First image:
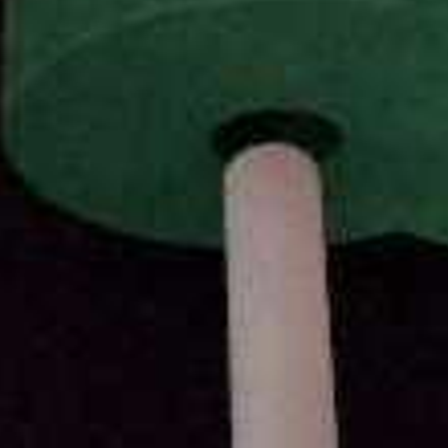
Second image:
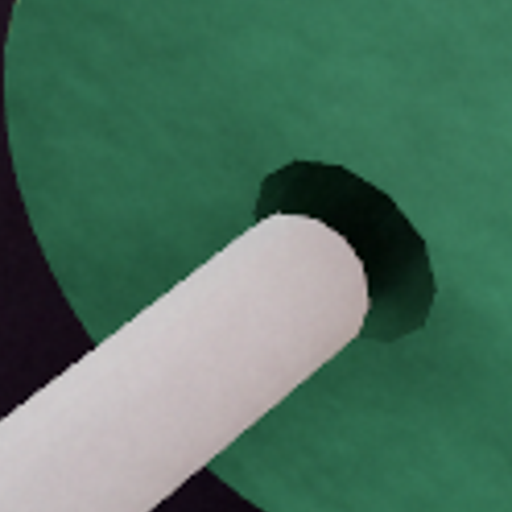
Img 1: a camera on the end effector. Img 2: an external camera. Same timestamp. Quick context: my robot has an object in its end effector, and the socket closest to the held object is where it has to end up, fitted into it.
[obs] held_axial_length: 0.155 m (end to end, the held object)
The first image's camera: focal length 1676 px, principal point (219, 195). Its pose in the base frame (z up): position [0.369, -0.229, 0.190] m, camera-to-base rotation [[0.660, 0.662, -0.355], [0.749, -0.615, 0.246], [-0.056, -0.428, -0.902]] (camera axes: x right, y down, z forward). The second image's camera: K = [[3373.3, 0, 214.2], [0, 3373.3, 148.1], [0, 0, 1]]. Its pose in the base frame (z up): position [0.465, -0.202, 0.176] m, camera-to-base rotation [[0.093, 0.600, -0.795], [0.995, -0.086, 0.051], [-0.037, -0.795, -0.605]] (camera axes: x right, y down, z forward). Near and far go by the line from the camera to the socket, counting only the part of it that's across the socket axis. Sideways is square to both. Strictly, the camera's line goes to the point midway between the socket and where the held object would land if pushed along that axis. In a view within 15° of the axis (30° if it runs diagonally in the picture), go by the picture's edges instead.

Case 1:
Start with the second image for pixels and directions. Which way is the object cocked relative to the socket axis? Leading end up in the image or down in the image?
down
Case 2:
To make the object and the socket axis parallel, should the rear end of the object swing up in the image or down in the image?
down
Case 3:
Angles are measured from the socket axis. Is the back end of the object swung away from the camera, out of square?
No
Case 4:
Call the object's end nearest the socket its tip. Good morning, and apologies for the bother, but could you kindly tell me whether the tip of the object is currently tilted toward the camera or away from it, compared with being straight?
Away
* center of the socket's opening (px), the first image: (275, 141)
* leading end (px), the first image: (271, 165)
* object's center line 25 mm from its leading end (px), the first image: (283, 415)
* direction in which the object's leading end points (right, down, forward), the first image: [-0.02, -0.84, 0.54]
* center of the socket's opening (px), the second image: (343, 251)
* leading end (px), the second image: (314, 272)
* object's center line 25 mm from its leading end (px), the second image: (53, 484)
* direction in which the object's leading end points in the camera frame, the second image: [0.56, -0.41, 0.71]
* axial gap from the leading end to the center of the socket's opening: 2.3 mm
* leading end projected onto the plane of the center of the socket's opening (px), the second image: (336, 251)
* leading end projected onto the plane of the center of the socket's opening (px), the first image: (270, 142)
